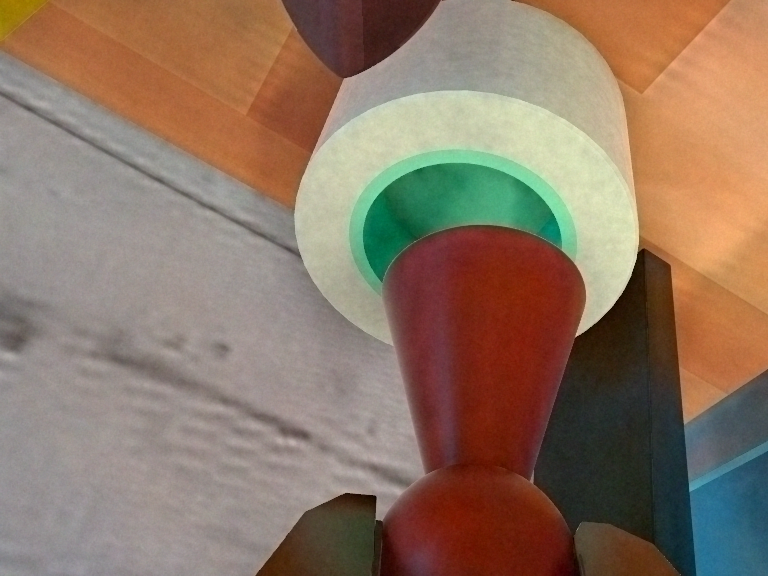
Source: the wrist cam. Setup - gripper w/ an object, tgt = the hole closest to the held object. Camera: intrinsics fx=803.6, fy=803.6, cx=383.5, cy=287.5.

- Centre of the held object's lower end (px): (482, 295)
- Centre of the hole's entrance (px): (460, 247)
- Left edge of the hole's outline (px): (362, 235)
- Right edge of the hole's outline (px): (560, 259)
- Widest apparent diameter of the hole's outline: 199 px
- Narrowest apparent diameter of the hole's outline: 155 px
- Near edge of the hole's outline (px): (469, 163)
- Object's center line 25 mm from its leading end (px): (479, 403)
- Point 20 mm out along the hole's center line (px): (450, 313)
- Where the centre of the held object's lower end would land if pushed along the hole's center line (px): (487, 248)
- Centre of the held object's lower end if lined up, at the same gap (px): (453, 293)
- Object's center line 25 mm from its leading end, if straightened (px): (471, 393)
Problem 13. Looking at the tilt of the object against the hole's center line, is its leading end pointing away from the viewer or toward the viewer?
Toward
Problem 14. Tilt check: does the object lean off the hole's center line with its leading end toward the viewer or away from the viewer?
Toward
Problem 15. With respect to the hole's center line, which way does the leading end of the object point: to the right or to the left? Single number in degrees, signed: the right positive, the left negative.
-3
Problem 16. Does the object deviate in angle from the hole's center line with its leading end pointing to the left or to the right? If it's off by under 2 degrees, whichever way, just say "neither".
Left
